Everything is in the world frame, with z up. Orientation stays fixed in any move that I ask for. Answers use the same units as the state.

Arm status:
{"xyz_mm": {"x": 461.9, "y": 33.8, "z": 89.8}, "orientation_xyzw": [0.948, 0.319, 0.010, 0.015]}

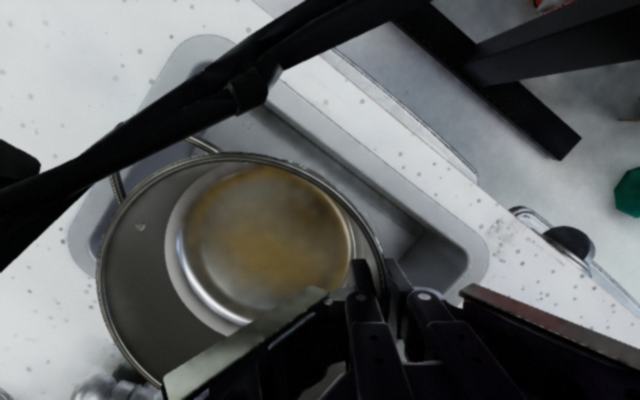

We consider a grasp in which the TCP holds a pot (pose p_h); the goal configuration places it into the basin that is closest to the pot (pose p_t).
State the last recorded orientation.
[0.948, 0.319, 0.010, 0.015]

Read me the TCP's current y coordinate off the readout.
33.8 mm
